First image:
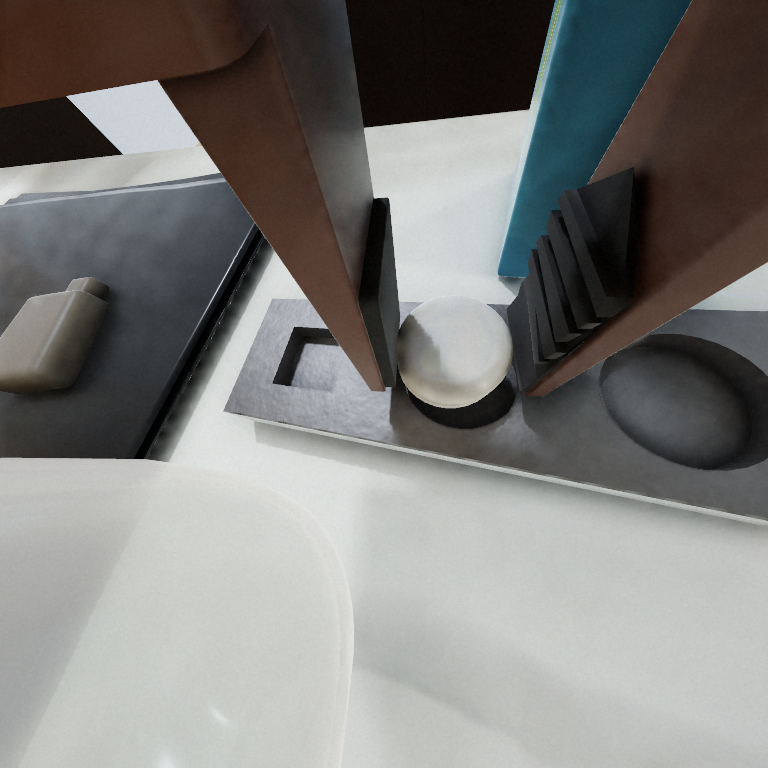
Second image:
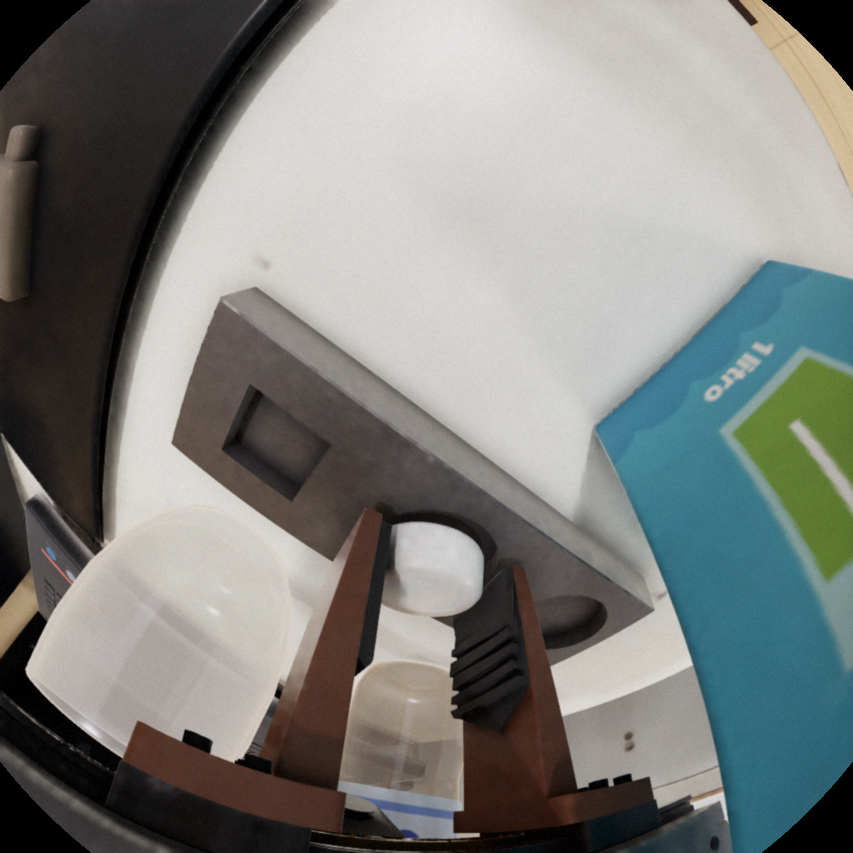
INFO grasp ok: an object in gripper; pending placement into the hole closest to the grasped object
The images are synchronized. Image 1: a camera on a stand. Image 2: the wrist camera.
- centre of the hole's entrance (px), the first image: (460, 372)
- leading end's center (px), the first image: (447, 358)
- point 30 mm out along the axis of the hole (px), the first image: (469, 314)
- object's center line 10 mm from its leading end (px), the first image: (451, 346)
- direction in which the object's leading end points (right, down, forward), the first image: [0.14, 0.23, 0.96]
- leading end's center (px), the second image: (426, 556)
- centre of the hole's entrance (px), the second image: (435, 557)
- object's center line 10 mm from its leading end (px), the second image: (421, 587)
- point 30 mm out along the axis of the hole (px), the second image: (419, 646)
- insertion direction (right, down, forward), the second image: [0.13, -0.46, 0.88]
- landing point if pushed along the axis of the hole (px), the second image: (428, 546)
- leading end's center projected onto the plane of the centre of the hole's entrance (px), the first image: (447, 364)

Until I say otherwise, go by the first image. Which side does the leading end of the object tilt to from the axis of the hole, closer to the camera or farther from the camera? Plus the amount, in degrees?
farther, 7.2°

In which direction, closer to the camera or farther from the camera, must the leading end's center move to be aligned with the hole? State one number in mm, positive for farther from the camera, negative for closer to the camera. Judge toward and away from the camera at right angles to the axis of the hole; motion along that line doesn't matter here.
-2.5

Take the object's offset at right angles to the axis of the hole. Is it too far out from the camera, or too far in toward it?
Too far out from the camera, 2.5 mm.
